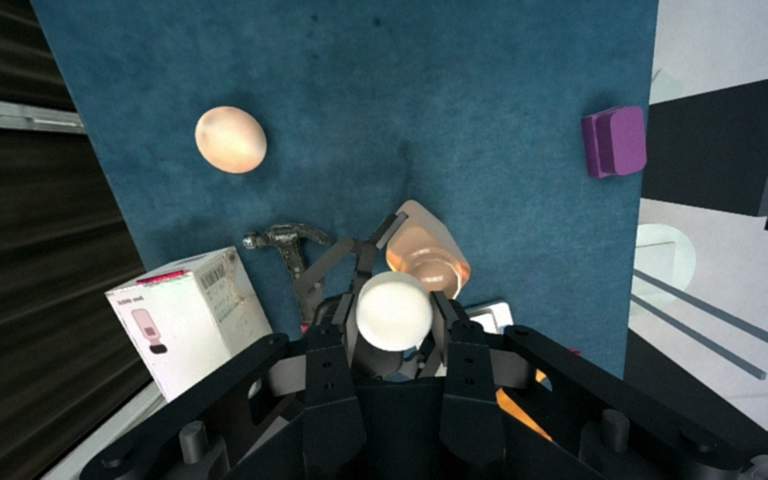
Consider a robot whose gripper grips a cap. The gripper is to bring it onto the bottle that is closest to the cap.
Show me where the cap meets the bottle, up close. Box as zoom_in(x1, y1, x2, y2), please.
zoom_in(290, 180, 490, 380)
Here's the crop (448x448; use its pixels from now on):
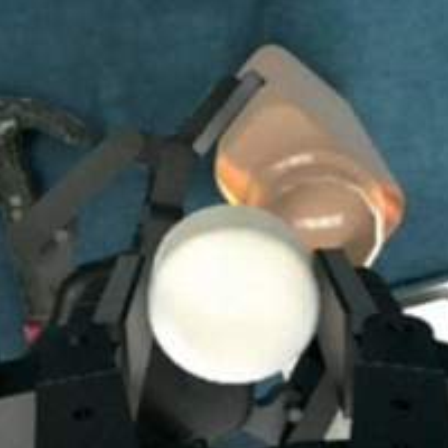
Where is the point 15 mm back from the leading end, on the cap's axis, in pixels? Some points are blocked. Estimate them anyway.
[233, 309]
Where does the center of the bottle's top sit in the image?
[319, 234]
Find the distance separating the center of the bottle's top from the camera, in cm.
18.0 cm
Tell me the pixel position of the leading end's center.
[232, 278]
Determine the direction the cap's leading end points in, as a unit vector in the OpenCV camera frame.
[0.01, -0.27, 0.96]
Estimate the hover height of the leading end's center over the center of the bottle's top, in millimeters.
19.7 mm
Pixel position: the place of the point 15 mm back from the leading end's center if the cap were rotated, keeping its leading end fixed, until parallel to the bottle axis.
[230, 310]
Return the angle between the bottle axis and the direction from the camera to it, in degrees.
26°
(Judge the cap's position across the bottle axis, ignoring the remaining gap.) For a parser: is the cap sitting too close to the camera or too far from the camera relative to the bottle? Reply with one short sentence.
It is too far from the camera.
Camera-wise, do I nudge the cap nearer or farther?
nearer
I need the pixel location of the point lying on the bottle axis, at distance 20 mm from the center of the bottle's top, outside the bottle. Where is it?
[327, 268]
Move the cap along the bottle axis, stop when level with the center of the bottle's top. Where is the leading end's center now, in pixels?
[234, 243]
